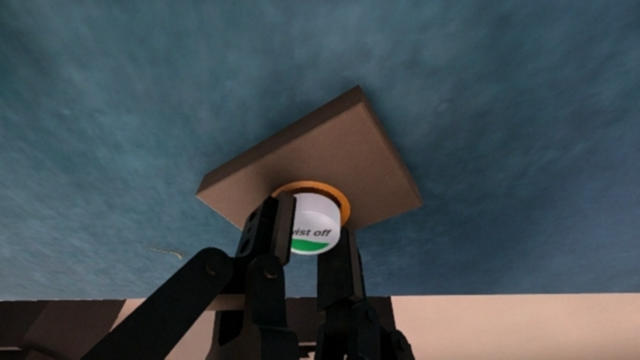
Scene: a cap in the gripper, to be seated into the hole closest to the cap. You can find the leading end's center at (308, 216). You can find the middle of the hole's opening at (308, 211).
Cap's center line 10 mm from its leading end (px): (307, 231)
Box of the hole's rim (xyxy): [274, 186, 342, 232]
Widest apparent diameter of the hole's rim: 68 px
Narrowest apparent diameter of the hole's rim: 45 px
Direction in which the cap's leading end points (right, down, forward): [0.01, -0.64, 0.77]
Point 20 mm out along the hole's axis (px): (306, 243)
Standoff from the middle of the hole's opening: 3.5 mm
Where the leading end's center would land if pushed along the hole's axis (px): (308, 211)
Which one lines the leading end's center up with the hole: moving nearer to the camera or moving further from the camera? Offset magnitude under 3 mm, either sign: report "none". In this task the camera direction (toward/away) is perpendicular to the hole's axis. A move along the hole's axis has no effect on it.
none
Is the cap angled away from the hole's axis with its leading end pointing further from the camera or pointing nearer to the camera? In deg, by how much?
Further, 3.1 deg
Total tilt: 3.1 deg
